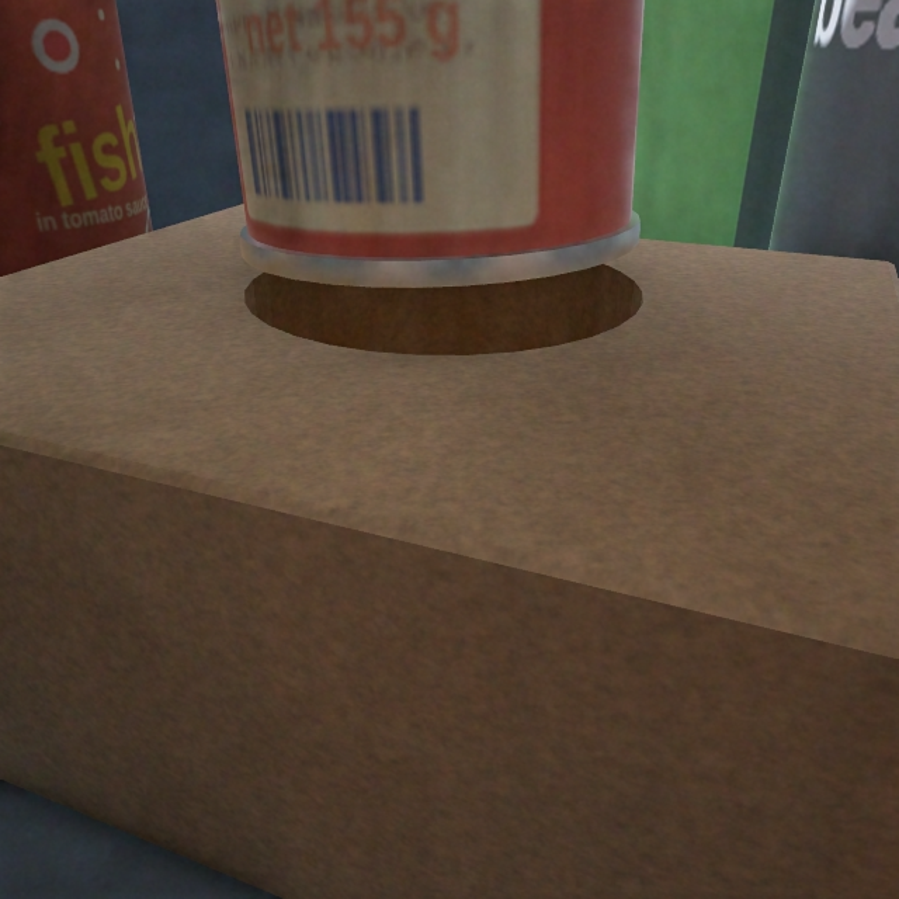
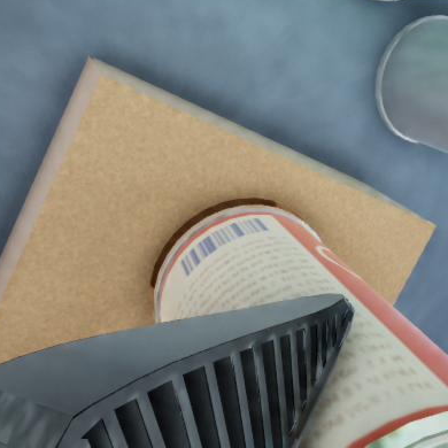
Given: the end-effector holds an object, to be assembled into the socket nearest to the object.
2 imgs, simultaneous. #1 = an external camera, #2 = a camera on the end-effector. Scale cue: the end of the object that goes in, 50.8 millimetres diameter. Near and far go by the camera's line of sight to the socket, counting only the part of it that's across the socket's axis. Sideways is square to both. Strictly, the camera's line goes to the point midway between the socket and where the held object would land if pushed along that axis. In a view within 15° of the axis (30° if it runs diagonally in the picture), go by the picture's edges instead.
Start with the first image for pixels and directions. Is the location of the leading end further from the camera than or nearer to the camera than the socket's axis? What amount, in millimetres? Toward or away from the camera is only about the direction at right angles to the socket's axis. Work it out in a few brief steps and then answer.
The first image: leading end at [440, 240], socket at [443, 285]
The second image: leading end at [245, 290], socket at [240, 282]
Let g be the gap along the axis, d the offset away from the first image's camera, and s the offset to the right in the first image
s ≈ -0.5 mm
In the first image it looks 5.7 mm out along the axis: 0.96 g + 0.28 d = 5.7
In the second image it looks 2.6 mm out along the axis: 0.56 g - 0.69 d + 0.46 s = 2.6
Solving: g = 5.8 mm, d = 0.6 mm
Answer: further, 0.6 mm
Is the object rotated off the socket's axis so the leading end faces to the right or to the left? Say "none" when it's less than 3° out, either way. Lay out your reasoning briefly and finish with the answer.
Leading end at [440, 240]
20 mm back along its center line: [433, 73]
If it were straight, that would be at [440, 73]
The difference has a component of 6.6 px to the left
At about 8.31 px/mm, that's 6.6 / 8.31 = 0.8 mm
Its rear end leans asin(0.8 / 20) = 2° that way, so its leading end points to the right
Answer: none
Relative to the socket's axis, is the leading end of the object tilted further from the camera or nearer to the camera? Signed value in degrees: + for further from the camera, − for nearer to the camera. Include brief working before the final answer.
If it were straight, the object would be seen about 77° from end-on
It's seen about 79° from end-on
Its rear end leans 79 - 77 = 2° further from the camera, so its leading end points nearer to the camera
Answer: -2
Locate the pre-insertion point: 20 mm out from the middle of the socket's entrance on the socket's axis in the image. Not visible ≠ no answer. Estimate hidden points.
[444, 125]
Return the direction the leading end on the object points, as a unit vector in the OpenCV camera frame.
[0.03, 0.91, 0.42]
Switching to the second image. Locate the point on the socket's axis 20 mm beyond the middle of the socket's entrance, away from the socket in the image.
[264, 319]
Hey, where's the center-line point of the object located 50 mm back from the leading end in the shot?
[317, 406]
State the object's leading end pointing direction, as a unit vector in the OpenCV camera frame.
[-0.32, -0.25, 0.92]
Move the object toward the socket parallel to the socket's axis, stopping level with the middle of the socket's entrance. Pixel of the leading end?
[238, 281]
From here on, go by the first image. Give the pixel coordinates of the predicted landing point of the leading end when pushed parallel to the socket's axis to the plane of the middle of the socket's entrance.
[440, 284]
